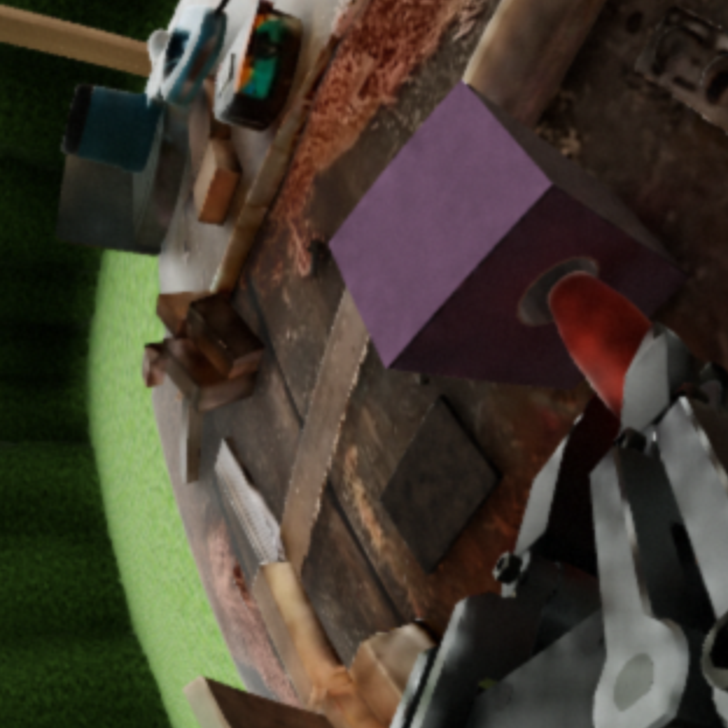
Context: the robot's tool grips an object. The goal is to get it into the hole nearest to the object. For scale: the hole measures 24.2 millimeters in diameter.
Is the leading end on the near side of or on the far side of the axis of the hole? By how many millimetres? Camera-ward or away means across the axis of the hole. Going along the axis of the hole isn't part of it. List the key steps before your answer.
Leading end at (569, 290), hole at (559, 292)
Gap along the axis ≈ 0.5 mm
Pushed straight in, it lands at (568, 288)
Its miss has a component of 2.5 px to the far side
Scale that way ≈ 1.78 px/mm
Offset = 2.5 / 1.78 = 1.4 mm
Answer: Far side, 1.4 mm

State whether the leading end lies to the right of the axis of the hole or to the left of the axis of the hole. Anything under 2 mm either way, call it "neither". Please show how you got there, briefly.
Leading end at (569, 290), hole at (559, 292)
Gap along the axis ≈ 0.5 mm
Pushed straight in, it lands at (568, 288)
Its miss has a component of 9.2 px right
Scale that way ≈ 3.7 px/mm
Offset = 9.2 / 3.7 = 2.5 mm
Answer: Right

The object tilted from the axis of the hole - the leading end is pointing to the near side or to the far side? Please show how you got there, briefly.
Leading end at (569, 290)
10 mm back along its center line: (589, 315)
If it were straight, that would be at (589, 316)
The difference has a component of 0.9 px to the near side
At about 1.63 px/mm, that's 0.9 / 1.63 = 0.6 mm
Its back end leans asin(0.6 / 10) = 3° that way, so its leading end points to the far side
Answer: Far side
